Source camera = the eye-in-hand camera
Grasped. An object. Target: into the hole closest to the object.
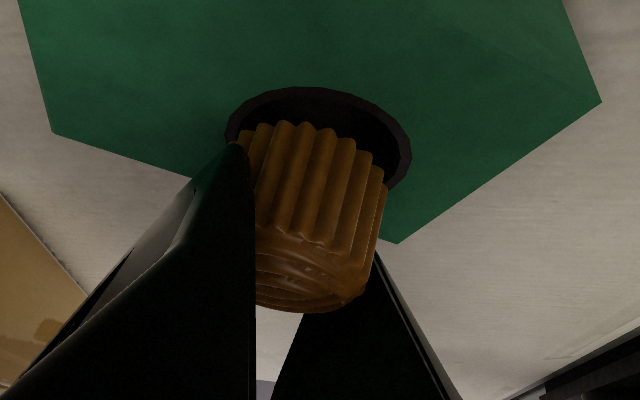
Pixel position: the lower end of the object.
(304, 180)
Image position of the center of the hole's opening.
(317, 155)
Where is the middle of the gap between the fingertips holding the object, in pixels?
(255, 257)
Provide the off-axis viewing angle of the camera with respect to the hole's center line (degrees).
50
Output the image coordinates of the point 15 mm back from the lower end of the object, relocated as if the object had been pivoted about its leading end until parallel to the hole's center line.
(291, 255)
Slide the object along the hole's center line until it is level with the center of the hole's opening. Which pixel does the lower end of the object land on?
(308, 156)
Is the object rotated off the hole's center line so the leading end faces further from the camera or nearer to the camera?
further
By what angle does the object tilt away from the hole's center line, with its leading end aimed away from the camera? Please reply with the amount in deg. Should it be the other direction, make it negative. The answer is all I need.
6
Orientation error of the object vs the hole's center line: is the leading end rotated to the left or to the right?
right
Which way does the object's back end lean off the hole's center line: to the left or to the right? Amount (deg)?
5° left
